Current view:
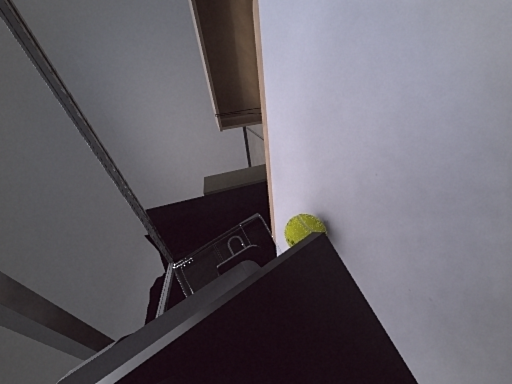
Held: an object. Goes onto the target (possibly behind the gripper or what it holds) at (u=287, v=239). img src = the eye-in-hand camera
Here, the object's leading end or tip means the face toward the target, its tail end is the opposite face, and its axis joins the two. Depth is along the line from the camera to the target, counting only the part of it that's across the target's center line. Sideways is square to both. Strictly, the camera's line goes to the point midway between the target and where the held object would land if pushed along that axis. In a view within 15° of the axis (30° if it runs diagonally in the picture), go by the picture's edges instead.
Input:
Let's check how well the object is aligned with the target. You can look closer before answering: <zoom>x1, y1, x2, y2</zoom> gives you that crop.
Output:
<zoom>180, 164, 400, 384</zoom>
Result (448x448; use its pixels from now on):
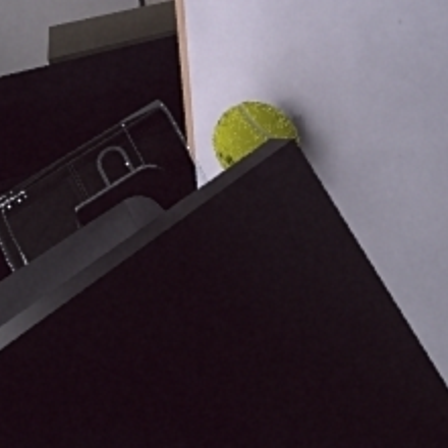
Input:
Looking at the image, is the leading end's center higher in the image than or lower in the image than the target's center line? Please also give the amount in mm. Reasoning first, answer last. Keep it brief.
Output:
Leading end at (162, 170), target at (218, 153)
Gap along the axis ≈ 47.4 mm
Pushed straight on, it lands at (219, 152)
Its miss has a component of 0.3 px up in the image
Scale that way ≈ 1.34 px/mm
Offset = 0.3 / 1.34 = 0.2 mm
Answer: higher, 0.2 mm
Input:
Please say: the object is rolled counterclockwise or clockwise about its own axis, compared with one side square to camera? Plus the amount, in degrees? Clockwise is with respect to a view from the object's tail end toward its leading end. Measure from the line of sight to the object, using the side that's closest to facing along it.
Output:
clockwise, 11 degrees
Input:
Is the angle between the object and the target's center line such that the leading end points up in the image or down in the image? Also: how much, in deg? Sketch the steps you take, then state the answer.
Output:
Leading end at (162, 170)
50 mm back along its center line: (103, 209)
If it were straight, that would be at (97, 191)
The difference has a component of 18.8 px down in the image
At about 1.48 px/mm, that's 18.8 / 1.48 = 12.7 mm
Its tail end leans asin(12.7 / 50) = 15° that way, so its leading end points up in the image
Answer: up, 15 degrees
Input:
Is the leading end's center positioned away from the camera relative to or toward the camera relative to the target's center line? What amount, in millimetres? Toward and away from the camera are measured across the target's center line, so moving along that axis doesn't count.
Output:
Can't tell exactly from this view: probably between 16.0 mm toward and 8.0 mm away. I'd look again from closer, or from another side.
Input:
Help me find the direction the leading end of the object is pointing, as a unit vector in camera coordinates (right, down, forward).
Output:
[0.85, -0.46, 0.26]
